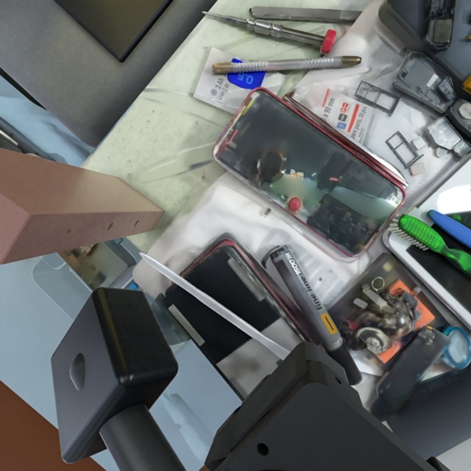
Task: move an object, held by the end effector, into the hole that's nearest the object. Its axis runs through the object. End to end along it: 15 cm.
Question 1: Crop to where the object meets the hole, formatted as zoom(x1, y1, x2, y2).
zoom(90, 190, 200, 300)
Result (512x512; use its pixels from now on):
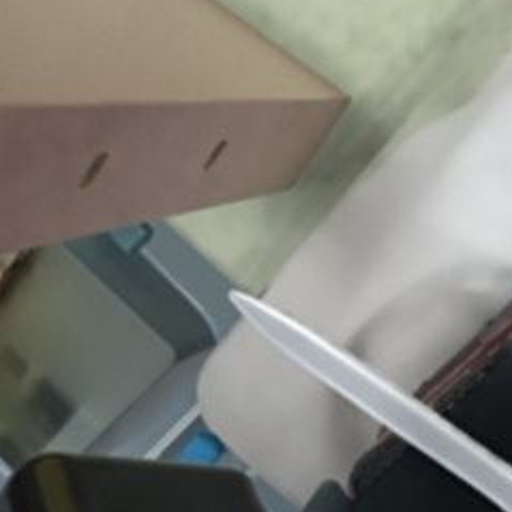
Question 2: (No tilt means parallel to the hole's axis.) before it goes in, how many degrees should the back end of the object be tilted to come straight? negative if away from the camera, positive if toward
+5°
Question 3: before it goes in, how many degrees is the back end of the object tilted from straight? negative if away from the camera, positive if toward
-5°
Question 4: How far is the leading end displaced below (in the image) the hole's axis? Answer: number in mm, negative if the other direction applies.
+3
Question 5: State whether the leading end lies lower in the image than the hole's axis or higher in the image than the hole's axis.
Lower
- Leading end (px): (230,292)
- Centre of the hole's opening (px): (93,170)
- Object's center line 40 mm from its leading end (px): (457,452)
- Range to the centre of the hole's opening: 18.3 cm
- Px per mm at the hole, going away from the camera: 2.8
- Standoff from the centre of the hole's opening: 26 mm
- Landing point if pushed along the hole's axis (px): (79,185)
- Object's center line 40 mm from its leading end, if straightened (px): (457,454)
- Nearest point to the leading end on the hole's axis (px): (242,276)
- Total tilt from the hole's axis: 5 deg
